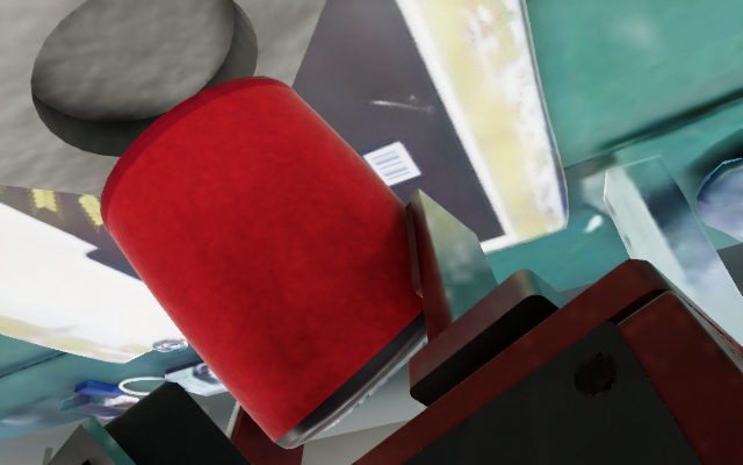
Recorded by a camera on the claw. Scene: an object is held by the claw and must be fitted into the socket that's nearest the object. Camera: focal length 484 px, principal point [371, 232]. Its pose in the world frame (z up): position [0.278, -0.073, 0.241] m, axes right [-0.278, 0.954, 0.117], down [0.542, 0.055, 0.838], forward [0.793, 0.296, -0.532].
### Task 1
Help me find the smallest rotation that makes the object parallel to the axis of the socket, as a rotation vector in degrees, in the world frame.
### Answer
[9, -2, 1]
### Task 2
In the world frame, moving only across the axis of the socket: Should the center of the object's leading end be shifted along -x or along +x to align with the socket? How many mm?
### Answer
1 mm +x
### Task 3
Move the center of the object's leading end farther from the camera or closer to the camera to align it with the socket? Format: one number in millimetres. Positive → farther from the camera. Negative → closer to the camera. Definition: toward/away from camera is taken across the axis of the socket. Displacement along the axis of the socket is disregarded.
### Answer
1
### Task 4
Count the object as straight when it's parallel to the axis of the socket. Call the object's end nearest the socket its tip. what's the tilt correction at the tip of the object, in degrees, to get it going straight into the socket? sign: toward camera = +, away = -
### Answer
-6°
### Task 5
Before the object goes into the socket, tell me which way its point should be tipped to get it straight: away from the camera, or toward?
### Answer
Away
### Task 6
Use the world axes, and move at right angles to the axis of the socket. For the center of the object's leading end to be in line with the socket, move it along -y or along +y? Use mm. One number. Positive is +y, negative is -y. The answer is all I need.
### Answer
1
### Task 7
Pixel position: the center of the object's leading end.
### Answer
[207, 162]
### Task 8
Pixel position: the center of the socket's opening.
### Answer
[159, 81]
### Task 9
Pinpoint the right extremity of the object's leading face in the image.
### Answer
[294, 99]
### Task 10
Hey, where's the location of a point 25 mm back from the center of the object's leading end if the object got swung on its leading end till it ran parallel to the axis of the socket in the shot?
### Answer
[244, 220]
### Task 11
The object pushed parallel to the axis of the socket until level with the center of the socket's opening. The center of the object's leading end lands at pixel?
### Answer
[157, 80]
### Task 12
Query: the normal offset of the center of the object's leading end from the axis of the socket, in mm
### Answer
1
